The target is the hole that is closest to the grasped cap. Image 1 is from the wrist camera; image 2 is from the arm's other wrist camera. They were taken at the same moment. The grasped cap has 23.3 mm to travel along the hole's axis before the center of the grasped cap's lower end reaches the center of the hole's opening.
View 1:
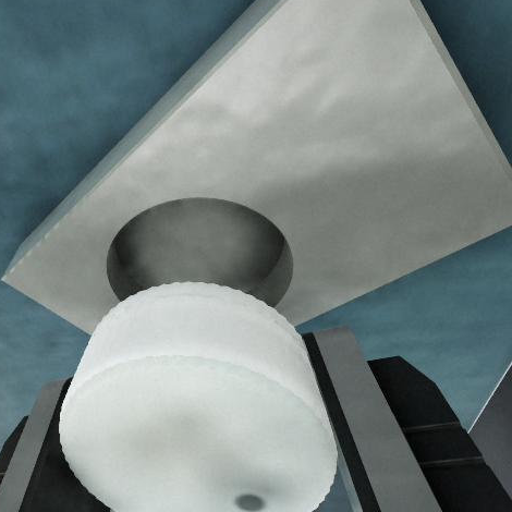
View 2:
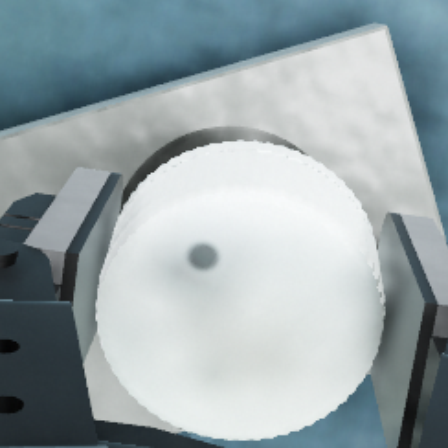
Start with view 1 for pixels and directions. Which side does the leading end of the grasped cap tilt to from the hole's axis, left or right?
right
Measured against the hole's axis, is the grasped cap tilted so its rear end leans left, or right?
left
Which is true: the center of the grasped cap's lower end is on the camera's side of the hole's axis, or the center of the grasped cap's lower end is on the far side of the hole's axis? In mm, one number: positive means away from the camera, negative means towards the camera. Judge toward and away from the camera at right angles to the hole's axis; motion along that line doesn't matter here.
3.3
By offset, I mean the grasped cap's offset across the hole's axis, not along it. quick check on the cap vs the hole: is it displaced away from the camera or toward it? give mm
away from the camera, 3.3 mm
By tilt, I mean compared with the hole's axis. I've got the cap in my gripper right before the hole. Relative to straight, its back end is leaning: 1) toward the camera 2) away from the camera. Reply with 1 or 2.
1
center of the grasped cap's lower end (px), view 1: [195, 374]
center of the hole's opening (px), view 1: [196, 276]
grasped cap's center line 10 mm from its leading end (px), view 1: [192, 419]
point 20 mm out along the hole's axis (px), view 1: [197, 349]
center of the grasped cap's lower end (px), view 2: [243, 261]
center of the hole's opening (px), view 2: [229, 242]
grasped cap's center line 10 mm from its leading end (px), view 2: [241, 294]
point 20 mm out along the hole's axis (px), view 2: [231, 273]
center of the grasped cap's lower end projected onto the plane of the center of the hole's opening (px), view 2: [239, 227]
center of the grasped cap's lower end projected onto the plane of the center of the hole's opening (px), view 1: [195, 286]
